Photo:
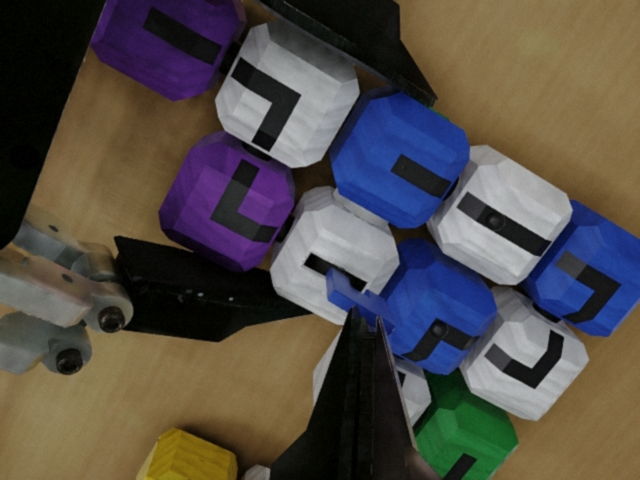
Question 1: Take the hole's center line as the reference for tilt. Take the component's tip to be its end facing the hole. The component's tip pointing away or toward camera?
away

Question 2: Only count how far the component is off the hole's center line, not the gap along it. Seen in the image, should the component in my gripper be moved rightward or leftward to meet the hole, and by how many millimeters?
Leftward, 4.2 mm

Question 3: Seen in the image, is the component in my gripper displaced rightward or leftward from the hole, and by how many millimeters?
Rightward, 4.2 mm

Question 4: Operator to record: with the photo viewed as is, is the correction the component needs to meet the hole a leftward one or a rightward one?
Leftward

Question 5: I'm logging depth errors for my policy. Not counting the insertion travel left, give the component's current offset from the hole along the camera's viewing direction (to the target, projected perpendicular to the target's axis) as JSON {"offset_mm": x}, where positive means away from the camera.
{"offset_mm": 3.2}

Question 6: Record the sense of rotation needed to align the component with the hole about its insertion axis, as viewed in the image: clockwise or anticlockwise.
anticlockwise

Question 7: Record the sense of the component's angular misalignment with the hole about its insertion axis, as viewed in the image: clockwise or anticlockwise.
clockwise
